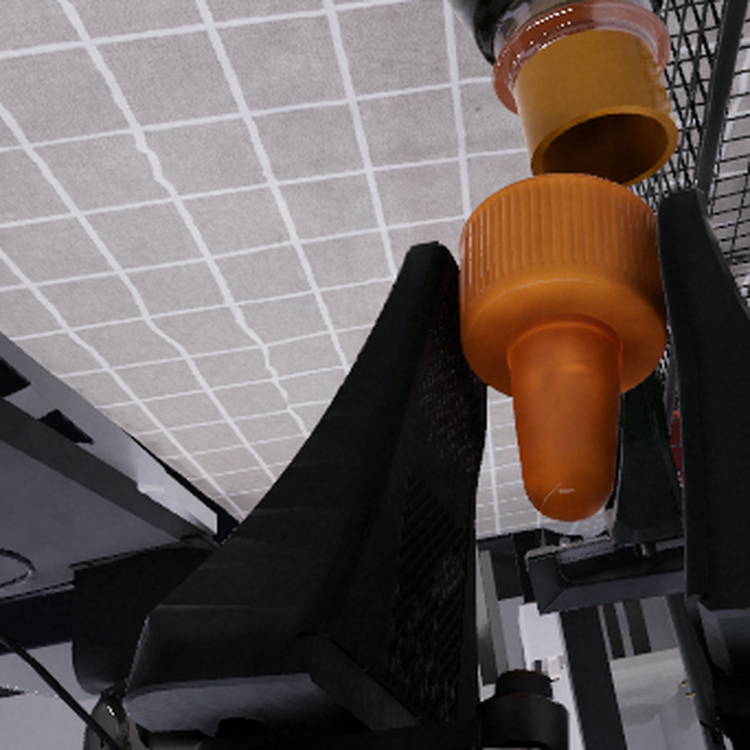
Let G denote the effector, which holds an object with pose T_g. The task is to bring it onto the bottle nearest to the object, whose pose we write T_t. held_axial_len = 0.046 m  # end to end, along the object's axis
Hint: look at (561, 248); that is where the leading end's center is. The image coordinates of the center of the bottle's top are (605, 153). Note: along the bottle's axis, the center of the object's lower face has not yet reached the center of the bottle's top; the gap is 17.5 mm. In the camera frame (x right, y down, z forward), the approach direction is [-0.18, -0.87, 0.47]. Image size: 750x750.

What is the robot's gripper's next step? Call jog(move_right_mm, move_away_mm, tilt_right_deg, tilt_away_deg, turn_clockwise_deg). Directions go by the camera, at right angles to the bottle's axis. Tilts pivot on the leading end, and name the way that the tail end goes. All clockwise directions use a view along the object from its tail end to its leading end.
jog(10.5, 3.8, 7, 17, 0)
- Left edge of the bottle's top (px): (531, 173)
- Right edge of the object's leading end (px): (663, 232)
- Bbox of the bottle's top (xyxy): [531, 105, 679, 196]
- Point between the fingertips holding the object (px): (565, 265)
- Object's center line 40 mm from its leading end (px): (570, 469)
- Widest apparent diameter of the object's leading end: 205 px
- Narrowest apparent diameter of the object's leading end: 145 px
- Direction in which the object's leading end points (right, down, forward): [0.00, -0.73, 0.69]
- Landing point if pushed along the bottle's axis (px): (539, 157)
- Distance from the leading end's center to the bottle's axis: 11 mm
